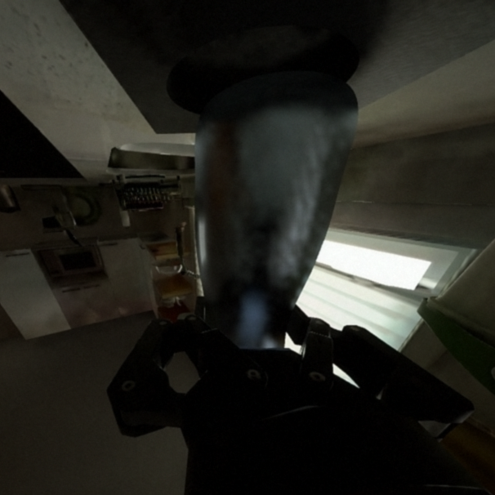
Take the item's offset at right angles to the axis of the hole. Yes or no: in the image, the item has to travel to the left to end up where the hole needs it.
Yes
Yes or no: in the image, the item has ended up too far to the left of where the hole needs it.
No
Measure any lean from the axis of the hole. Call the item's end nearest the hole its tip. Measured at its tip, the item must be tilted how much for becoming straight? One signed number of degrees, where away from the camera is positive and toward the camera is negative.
-6°
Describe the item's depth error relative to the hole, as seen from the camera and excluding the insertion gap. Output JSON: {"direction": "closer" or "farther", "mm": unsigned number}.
{"direction": "farther", "mm": 10.5}
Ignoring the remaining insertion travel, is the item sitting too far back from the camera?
Yes.
